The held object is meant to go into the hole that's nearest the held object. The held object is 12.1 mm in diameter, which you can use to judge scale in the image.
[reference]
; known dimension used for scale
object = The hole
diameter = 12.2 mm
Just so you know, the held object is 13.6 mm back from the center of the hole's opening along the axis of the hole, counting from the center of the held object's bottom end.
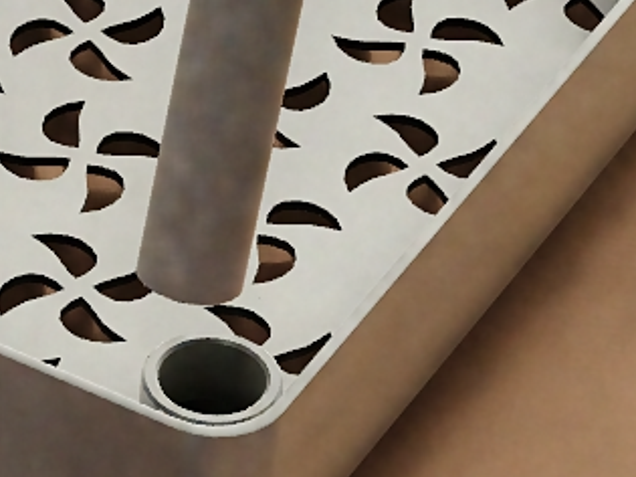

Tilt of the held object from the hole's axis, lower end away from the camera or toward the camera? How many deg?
Toward, 13.8 degrees
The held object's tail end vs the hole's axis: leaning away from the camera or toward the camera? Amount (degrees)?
Away, 13.8 degrees
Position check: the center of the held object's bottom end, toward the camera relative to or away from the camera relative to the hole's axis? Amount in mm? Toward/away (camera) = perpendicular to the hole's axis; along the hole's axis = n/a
0 mm
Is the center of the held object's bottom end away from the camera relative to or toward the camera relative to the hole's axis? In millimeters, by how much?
0 mm
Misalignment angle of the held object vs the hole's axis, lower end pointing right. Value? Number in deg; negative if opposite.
-5.9
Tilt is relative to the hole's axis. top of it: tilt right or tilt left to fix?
left
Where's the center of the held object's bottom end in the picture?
[188, 280]
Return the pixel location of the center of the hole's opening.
[212, 376]
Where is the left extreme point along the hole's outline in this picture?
[157, 371]
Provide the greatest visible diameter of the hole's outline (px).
110 px
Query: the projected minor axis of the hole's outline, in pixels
72 px
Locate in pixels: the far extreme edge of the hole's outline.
[215, 340]
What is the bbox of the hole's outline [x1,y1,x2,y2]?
[157, 340, 267, 413]
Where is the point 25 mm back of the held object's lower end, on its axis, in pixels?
[230, 80]
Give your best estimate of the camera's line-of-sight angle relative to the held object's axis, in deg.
63.4 degrees
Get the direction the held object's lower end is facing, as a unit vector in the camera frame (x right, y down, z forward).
[-0.16, 0.87, 0.47]
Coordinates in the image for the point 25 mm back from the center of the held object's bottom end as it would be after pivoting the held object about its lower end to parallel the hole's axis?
[204, 106]
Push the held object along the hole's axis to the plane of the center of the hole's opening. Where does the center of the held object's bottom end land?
[181, 371]
